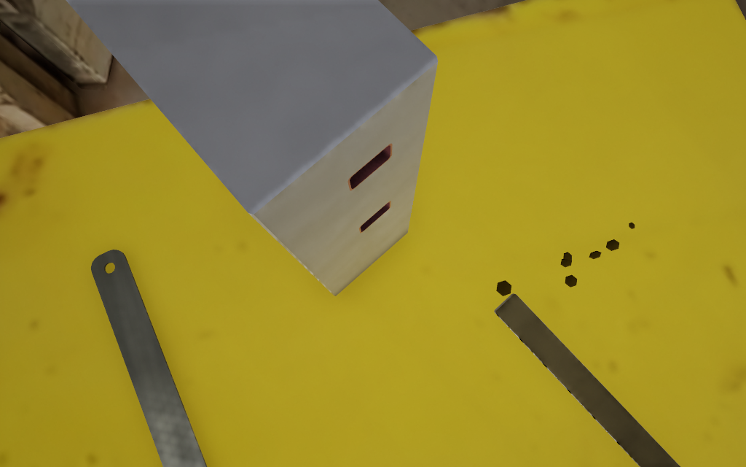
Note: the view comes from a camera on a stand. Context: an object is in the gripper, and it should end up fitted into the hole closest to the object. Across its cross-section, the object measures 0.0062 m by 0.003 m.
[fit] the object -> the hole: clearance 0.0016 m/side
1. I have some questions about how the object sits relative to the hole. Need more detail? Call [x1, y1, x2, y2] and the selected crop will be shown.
[340, 60, 730, 450]
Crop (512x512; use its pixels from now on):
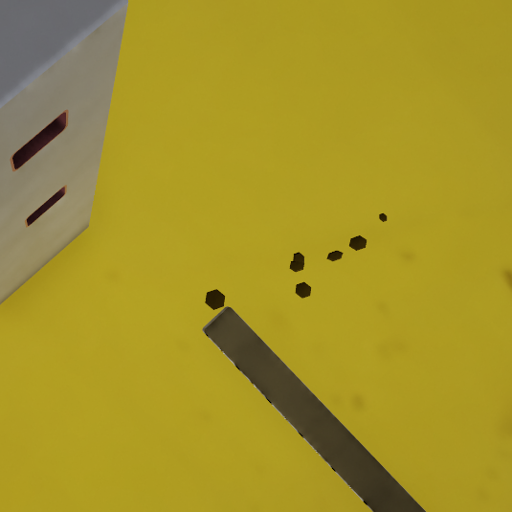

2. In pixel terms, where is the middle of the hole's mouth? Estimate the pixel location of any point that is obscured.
(46, 206)

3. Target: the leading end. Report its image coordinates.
(215, 317)

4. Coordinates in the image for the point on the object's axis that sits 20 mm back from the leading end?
(299, 406)

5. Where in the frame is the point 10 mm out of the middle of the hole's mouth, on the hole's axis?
(82, 245)

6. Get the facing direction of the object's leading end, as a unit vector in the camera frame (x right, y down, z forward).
[-0.68, -0.73, 0.11]

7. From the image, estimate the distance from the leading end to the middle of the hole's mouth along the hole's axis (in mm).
34.8

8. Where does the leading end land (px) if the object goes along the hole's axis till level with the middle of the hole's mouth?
(77, 173)

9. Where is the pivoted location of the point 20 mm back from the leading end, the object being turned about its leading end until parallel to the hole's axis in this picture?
(301, 408)

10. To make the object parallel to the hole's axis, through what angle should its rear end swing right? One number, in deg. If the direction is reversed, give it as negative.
0

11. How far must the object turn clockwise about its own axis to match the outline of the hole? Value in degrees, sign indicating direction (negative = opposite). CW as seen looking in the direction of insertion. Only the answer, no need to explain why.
9

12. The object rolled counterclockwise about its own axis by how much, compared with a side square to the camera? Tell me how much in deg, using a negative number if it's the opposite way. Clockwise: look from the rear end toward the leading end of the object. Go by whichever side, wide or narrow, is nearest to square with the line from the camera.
-4

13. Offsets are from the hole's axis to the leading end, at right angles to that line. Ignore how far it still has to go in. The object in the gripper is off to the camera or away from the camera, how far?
To the camera, 2.0 mm.

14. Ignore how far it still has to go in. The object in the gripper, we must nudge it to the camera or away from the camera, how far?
Away from the camera, 2.0 mm.

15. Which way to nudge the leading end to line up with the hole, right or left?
Left

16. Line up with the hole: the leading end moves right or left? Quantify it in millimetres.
8.4 mm left

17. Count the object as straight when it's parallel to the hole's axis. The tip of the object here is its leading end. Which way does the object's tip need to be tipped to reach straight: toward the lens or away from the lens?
Away from the lens, by 5°.

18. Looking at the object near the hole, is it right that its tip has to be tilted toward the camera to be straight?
No

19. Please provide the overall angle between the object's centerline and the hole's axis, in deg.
5
